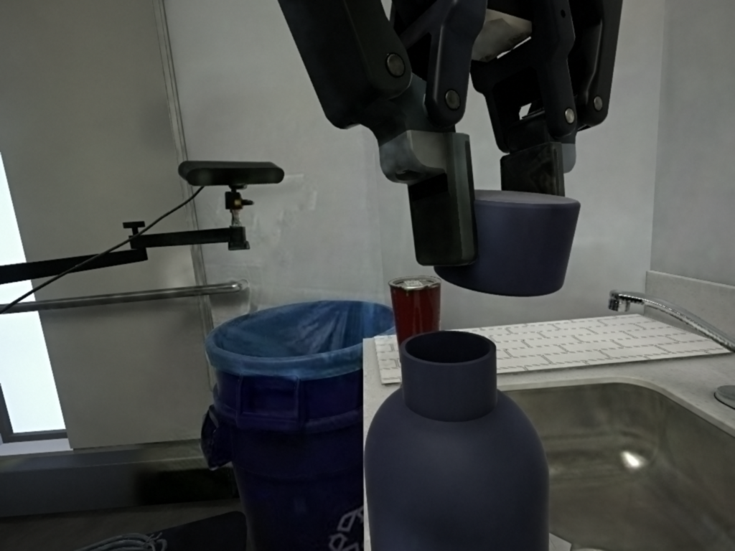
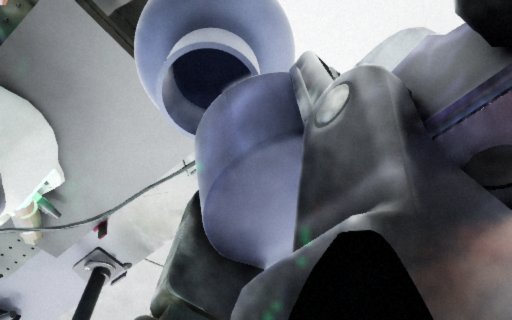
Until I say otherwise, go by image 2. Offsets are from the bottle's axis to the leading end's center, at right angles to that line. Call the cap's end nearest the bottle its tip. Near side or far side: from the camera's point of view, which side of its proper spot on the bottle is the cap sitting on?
Far side
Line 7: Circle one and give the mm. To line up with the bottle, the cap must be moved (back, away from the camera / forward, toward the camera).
Forward, toward the camera, 2 mm
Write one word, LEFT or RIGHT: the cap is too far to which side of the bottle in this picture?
RIGHT
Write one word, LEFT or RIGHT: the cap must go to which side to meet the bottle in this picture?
LEFT
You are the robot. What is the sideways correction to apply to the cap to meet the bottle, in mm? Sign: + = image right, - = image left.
-18 mm
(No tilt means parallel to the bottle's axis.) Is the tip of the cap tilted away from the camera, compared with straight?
No
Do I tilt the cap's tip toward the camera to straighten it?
No.
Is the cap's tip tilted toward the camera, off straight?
Yes.
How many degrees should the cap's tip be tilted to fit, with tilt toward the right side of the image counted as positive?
9°
